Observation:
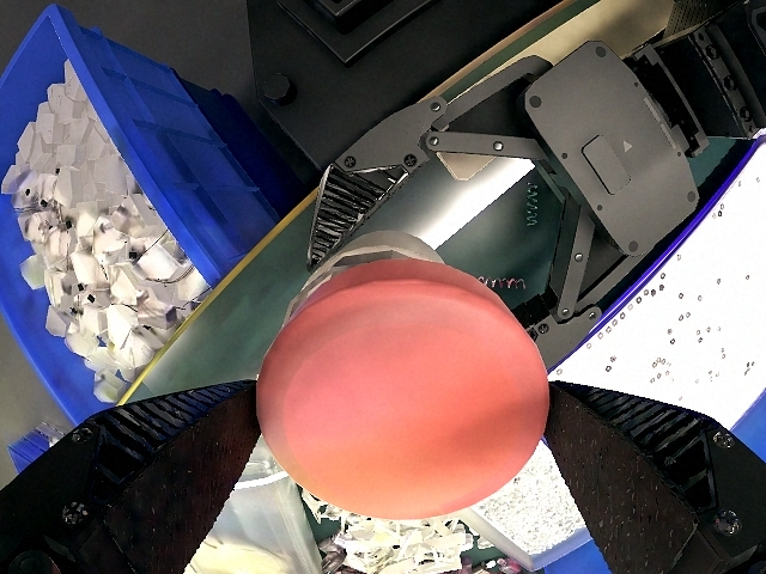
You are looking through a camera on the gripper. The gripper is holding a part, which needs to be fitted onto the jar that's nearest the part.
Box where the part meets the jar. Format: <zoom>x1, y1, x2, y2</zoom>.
<zoom>190, 100, 620, 530</zoom>
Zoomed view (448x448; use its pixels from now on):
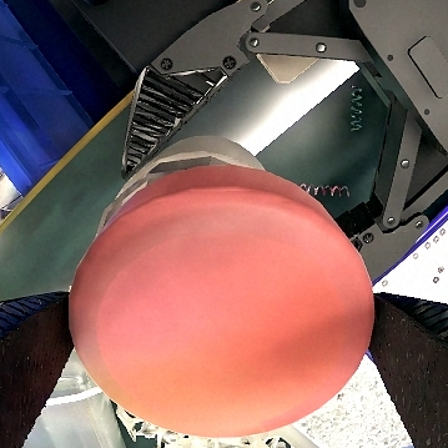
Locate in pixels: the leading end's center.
(221, 292)
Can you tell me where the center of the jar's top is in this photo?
(194, 275)
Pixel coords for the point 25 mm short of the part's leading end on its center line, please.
(221, 343)
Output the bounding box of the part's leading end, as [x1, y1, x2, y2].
[94, 164, 348, 384]
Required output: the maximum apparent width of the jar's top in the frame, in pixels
213 px
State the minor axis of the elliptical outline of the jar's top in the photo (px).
192 px
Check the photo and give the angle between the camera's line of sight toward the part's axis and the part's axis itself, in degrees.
30.9°
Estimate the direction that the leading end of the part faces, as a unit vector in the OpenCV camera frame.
[0.05, -0.28, 0.96]
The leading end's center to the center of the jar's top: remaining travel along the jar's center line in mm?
11 mm
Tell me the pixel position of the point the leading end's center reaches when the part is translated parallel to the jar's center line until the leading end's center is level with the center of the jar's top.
(221, 277)
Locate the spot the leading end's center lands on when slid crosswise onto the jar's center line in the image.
(192, 290)
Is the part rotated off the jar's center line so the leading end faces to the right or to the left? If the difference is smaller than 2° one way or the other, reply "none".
none
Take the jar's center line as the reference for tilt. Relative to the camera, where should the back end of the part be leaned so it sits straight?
Toward the camera
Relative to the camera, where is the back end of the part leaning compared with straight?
Away from the camera
